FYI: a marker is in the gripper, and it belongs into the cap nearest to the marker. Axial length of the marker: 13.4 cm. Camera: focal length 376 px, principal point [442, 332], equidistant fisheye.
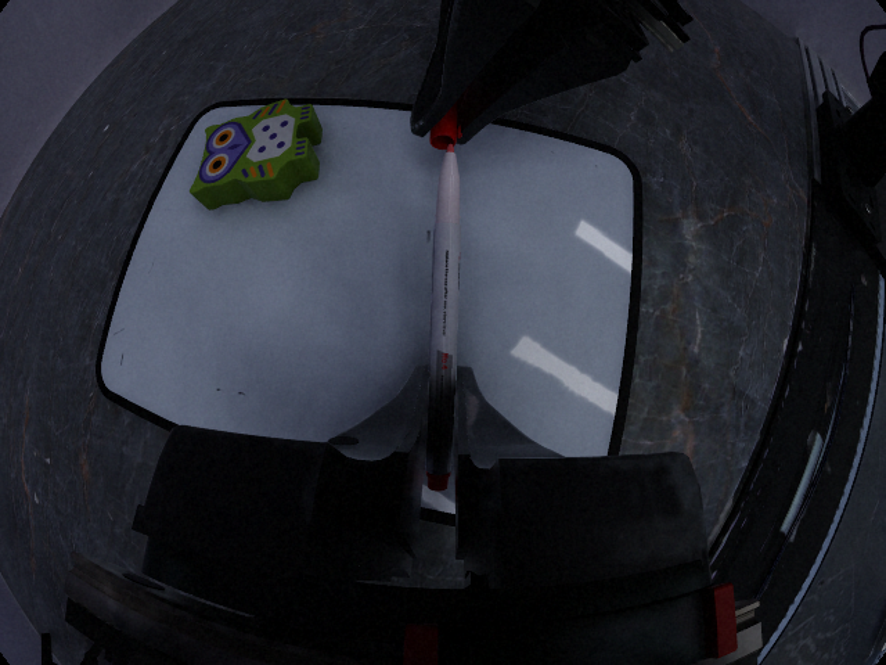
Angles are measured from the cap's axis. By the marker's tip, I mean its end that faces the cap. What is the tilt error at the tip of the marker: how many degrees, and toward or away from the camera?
14.4° toward the camera
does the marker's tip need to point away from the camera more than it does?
yes
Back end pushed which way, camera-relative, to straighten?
Toward the camera.
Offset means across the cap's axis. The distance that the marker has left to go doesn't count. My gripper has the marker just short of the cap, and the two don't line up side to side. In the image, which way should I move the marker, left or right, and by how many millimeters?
Left, 3.0 mm
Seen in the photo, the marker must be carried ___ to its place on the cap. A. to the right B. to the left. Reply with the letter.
B
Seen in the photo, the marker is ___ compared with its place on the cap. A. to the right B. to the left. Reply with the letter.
A
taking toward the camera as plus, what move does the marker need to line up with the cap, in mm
-3.7 mm
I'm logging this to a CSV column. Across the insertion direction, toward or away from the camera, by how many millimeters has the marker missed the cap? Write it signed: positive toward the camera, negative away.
3.7
